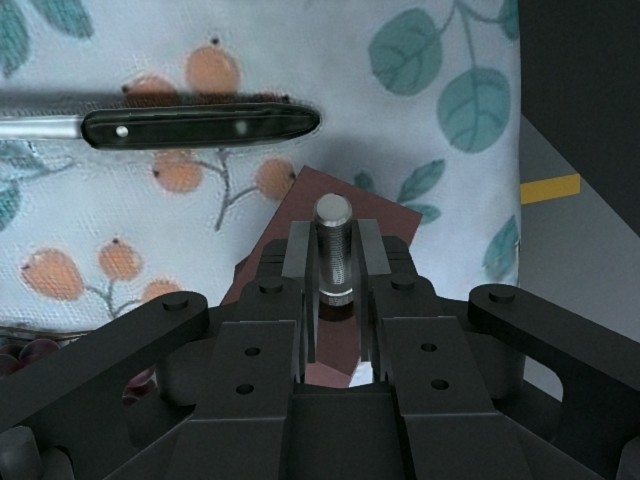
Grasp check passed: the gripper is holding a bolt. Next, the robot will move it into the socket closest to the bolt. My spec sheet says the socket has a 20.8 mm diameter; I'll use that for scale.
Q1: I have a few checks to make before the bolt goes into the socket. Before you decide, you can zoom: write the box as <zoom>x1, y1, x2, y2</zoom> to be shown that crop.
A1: <zoom>230, 190, 430, 390</zoom>
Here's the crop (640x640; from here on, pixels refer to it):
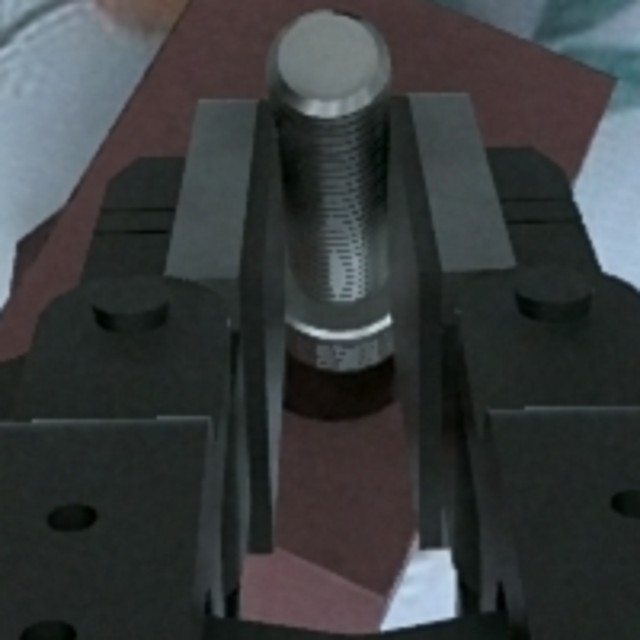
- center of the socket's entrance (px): (330, 329)
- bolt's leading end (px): (342, 299)
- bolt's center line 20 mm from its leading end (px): (337, 216)
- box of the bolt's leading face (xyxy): [263, 227, 421, 374]
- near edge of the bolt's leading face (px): (327, 373)
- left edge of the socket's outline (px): (232, 308)
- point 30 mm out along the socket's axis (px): (358, 190)
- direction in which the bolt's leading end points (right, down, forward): [0.05, 0.44, 0.89]
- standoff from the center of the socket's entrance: 7.8 mm
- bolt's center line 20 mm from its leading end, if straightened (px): (361, 205)
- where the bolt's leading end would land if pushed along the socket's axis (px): (335, 331)

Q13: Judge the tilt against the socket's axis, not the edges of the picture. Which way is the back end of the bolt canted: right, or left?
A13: It's canted left.

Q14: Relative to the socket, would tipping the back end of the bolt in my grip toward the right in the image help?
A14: Yes

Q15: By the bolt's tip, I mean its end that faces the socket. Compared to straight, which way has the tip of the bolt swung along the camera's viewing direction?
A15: Away from the camera

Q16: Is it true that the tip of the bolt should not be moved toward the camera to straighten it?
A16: No

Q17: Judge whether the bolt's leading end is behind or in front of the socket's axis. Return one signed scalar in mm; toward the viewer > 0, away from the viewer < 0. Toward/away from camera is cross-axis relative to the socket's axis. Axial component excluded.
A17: 0.2

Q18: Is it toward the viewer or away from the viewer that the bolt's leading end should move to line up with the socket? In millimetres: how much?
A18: 0.2 mm away
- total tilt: 7 degrees
